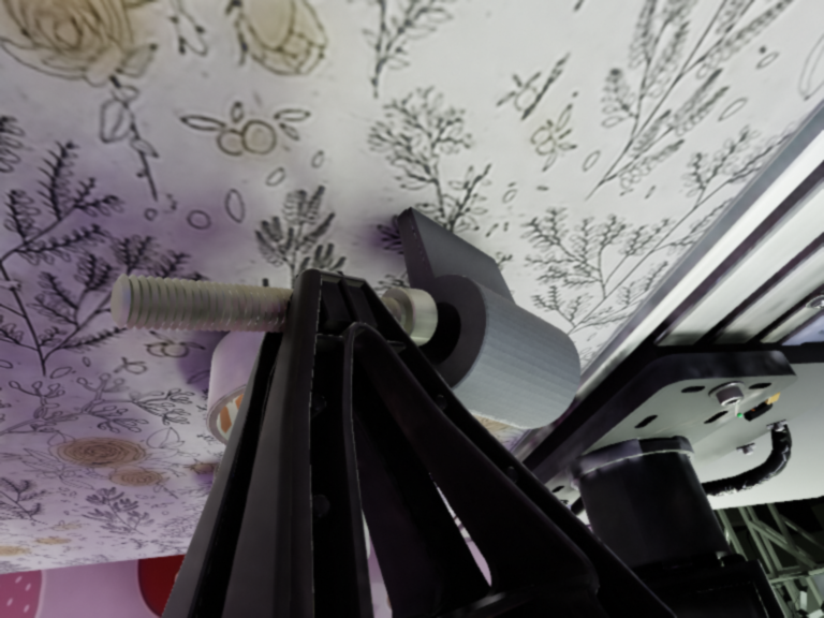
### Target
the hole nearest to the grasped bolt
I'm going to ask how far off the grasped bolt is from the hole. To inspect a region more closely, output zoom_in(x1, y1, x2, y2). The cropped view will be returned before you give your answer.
zoom_in(270, 180, 560, 470)
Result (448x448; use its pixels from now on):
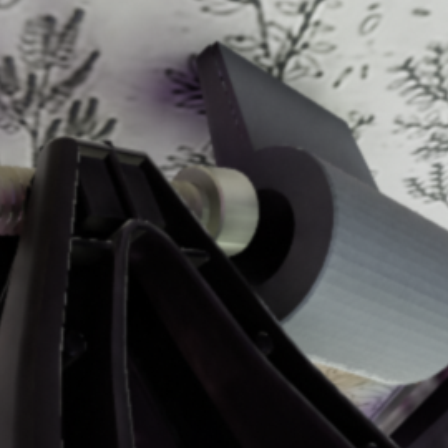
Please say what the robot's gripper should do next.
Tilt the grasped bolt's back end 14° up in the image and 7° away from the camera, pivoting on its leading end. Shift the grasped bolt 1.9 mm down in the image and 2.6 mm towards the camera. Then guide it straight in.
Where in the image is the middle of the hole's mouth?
[254, 237]
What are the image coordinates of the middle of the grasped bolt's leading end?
[229, 212]
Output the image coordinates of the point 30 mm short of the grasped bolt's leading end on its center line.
[60, 203]
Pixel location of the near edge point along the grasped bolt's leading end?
[260, 224]
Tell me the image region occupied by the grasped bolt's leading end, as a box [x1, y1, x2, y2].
[199, 169, 261, 256]
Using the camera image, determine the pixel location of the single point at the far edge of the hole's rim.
[224, 223]
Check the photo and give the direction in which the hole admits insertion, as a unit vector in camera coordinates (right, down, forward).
[0.71, 0.32, 0.63]
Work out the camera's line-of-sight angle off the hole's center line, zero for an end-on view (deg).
48°
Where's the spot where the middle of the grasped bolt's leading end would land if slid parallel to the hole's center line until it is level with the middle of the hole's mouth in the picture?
[249, 221]
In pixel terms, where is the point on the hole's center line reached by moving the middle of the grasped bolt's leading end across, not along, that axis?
[234, 229]
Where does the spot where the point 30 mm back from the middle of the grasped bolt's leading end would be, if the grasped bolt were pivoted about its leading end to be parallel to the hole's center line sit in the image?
[63, 139]
